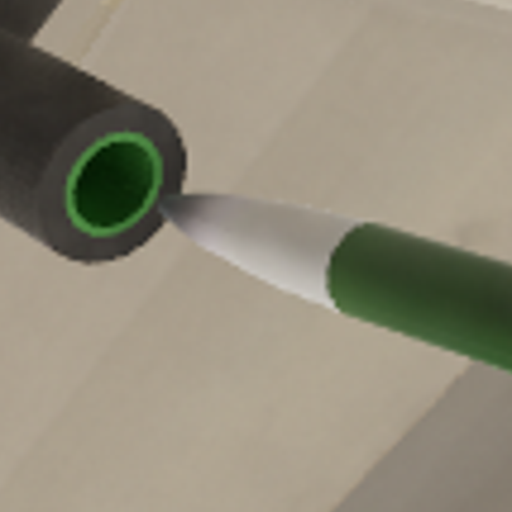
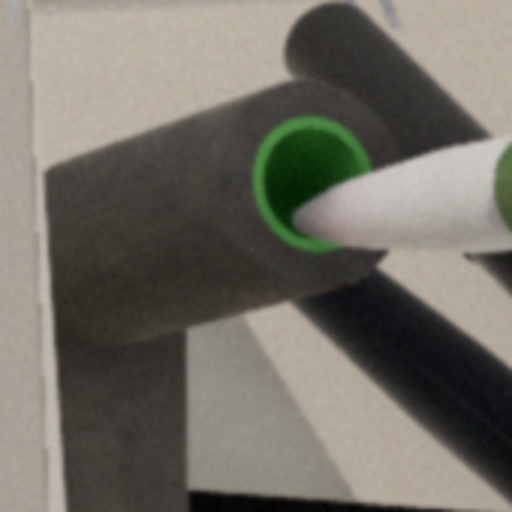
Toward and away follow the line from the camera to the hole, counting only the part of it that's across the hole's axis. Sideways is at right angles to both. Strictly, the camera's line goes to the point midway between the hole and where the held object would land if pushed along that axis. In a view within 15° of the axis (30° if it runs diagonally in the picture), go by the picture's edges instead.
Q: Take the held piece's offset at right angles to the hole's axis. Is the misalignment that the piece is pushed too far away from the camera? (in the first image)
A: Yes

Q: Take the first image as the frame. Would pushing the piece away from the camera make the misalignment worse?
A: Yes

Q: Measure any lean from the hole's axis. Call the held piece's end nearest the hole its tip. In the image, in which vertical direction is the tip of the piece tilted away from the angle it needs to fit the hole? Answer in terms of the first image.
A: Down
